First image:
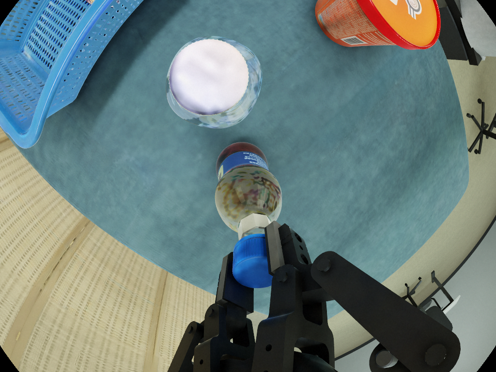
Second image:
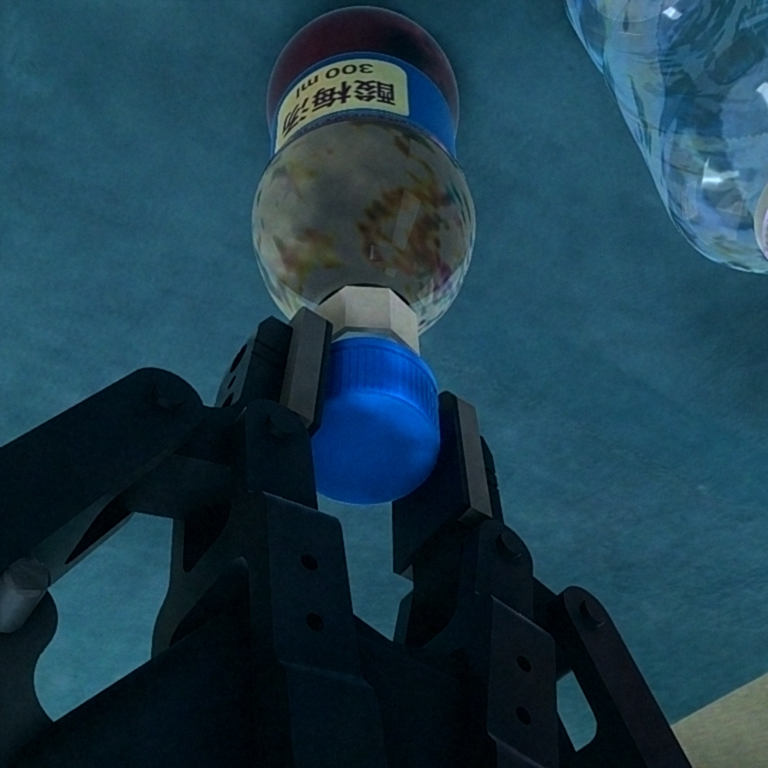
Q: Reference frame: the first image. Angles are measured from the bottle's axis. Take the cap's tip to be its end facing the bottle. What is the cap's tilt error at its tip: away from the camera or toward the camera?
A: The tip is off by 1.6° away from the camera.
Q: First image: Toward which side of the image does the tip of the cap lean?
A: Right
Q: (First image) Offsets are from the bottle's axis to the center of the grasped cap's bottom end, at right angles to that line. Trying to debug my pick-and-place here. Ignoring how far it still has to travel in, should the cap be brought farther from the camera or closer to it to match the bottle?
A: Farther
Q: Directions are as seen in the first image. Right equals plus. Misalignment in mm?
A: -1.5 mm
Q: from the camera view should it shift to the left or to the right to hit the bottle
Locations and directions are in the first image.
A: to the right
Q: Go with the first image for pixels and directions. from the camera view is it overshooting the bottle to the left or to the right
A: to the left
